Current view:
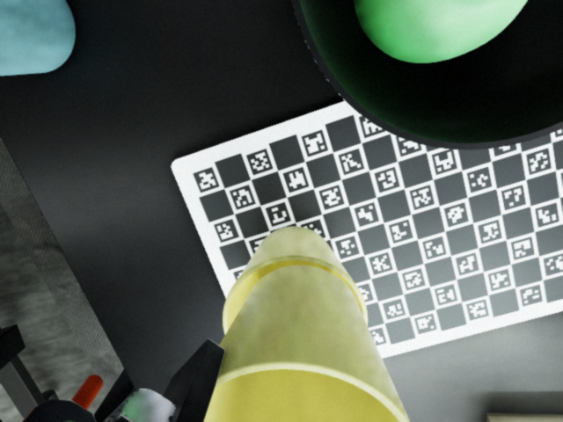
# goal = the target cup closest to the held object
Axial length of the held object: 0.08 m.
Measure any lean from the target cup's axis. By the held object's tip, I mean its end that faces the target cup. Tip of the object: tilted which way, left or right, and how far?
3° to the right
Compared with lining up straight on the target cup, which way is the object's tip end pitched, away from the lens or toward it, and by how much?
Toward the lens, 3°
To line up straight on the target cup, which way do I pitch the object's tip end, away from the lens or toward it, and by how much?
Away from the lens, 3°
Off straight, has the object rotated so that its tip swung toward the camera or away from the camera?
Toward the camera
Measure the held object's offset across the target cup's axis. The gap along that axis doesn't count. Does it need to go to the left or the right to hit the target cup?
left
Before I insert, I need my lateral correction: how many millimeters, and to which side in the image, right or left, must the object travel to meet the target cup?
3.7 mm, left
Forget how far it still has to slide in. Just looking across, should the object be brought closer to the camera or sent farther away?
farther away
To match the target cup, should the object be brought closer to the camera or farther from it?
Farther
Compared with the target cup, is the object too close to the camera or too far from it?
Too close
